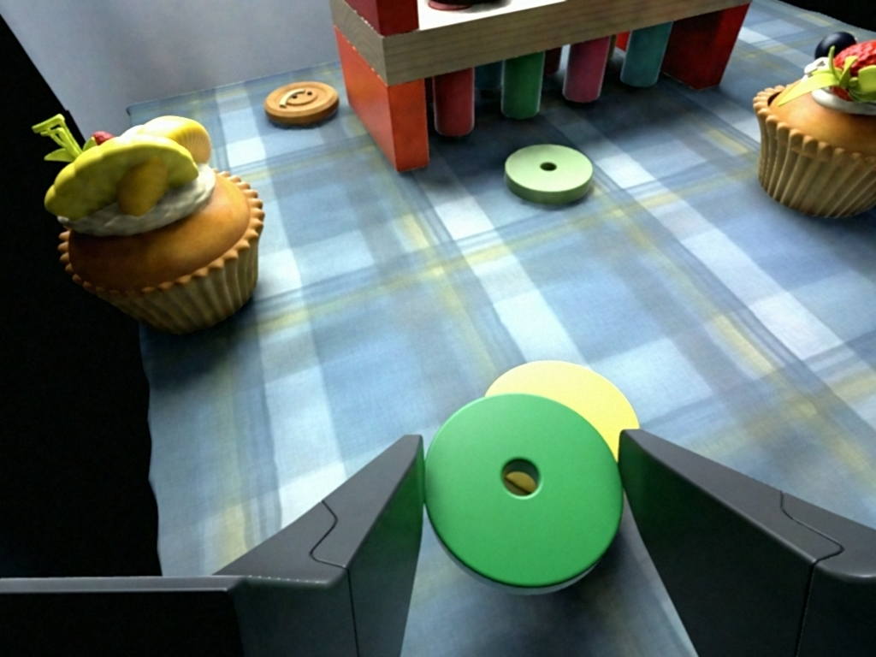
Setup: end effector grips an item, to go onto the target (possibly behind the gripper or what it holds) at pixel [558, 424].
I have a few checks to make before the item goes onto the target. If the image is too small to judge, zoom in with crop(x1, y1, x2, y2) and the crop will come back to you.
crop(270, 147, 780, 657)
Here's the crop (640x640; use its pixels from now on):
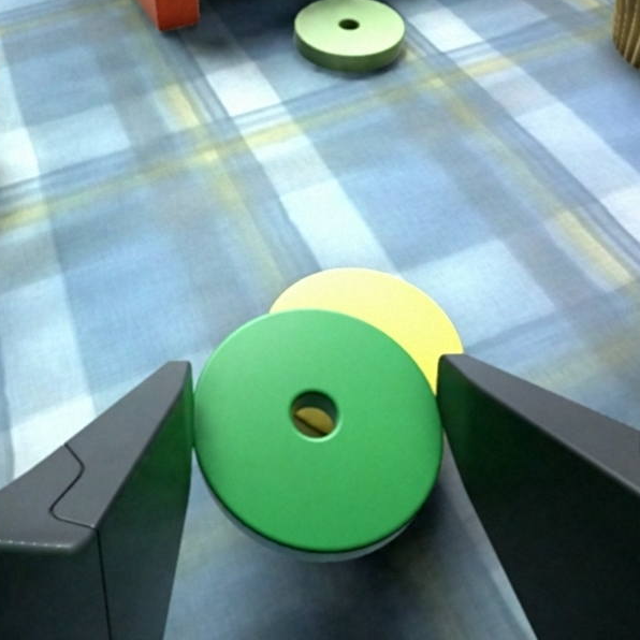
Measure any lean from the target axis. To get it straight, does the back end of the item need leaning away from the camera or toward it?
Away from the camera
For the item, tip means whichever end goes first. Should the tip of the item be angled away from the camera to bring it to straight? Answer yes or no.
no
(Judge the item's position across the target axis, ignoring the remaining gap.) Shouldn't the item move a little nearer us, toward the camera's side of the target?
No
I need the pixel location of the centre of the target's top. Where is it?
(361, 347)
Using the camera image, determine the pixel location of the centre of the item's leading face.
(311, 430)
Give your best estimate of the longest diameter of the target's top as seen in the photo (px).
209 px
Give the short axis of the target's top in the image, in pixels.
172 px
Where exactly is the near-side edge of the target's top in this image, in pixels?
(340, 441)
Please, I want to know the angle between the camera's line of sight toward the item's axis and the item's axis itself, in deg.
21 deg
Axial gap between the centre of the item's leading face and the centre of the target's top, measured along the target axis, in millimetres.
9 mm
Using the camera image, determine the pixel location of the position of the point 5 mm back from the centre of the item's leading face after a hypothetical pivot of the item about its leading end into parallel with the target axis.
(313, 418)
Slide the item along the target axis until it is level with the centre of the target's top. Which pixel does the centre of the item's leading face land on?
(307, 448)
